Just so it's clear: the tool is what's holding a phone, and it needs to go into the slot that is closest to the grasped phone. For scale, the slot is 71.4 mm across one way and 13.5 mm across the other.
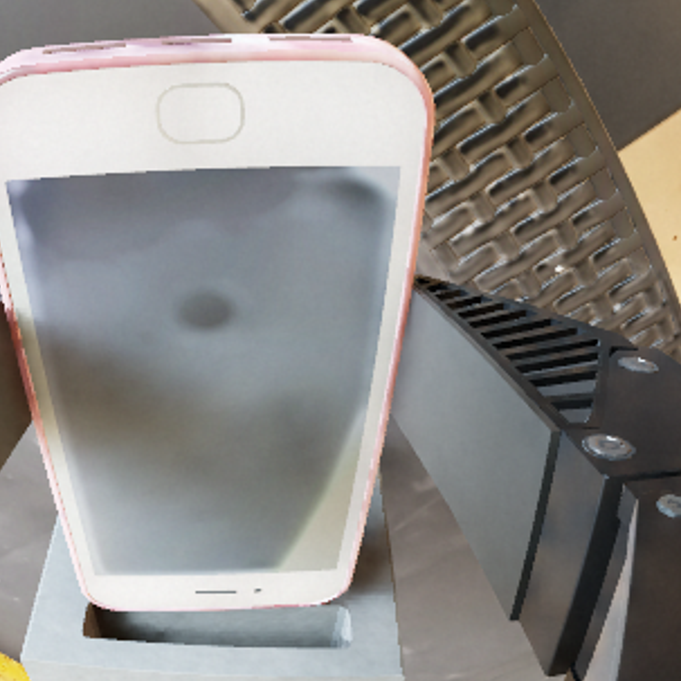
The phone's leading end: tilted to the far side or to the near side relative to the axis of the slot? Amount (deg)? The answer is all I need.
1 degree to the far side

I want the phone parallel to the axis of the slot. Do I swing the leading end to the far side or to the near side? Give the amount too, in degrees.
1 degree to the near side

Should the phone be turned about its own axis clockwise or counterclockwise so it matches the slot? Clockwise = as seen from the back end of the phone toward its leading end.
Clockwise

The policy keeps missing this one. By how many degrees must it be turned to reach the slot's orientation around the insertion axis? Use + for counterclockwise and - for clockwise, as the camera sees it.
-4°

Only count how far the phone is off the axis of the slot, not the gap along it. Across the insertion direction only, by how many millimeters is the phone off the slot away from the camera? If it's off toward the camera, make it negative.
+6.9 mm

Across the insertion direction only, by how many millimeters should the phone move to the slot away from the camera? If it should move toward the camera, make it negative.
-6.9 mm
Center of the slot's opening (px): [216, 624]
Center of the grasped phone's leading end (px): [216, 595]
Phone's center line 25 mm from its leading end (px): [215, 542]
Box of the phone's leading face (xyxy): [106, 574, 326, 613]
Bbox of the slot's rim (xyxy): [80, 595, 352, 648]
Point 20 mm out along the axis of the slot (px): [215, 583]
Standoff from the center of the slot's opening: 3.7 mm
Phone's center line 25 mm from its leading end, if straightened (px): [214, 540]
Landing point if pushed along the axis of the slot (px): [216, 602]
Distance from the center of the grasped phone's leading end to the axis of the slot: 6.9 mm
